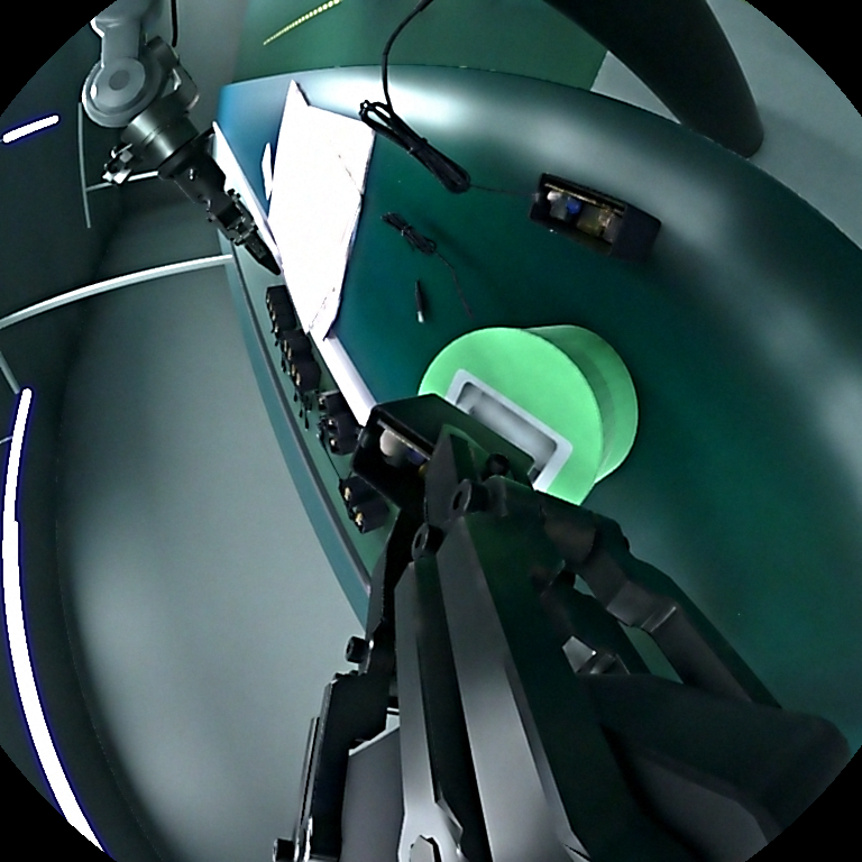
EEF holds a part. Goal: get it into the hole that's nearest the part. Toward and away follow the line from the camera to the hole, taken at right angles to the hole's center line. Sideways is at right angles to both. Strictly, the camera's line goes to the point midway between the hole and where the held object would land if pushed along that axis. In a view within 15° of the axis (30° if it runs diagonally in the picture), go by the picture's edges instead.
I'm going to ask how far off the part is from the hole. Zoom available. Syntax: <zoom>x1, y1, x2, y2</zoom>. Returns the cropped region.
<zoom>330, 270, 630, 570</zoom>
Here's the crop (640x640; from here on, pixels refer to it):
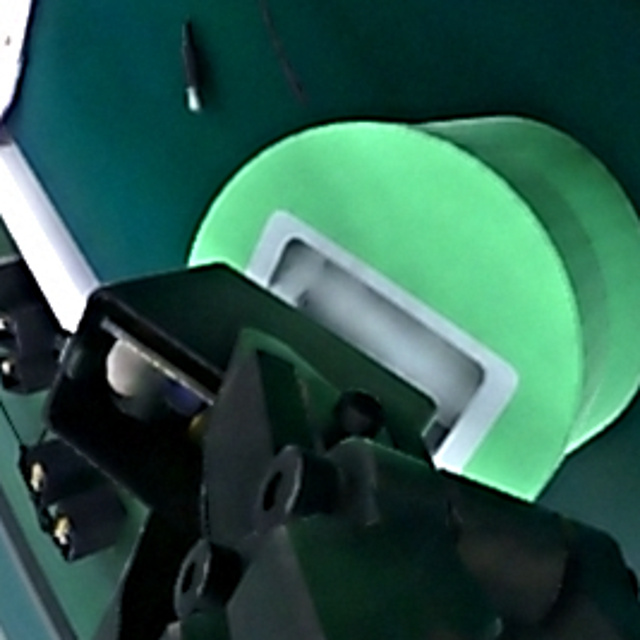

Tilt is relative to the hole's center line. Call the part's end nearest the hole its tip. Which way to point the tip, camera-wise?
Toward the camera.
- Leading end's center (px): (295, 385)
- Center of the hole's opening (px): (357, 352)
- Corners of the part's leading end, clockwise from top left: (218, 255), (445, 403), (370, 515), (163, 368)
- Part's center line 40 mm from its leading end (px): (190, 450)
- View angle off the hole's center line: 30°
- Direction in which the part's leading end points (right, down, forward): [0.45, -0.18, 0.87]
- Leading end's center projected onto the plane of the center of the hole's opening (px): (357, 353)
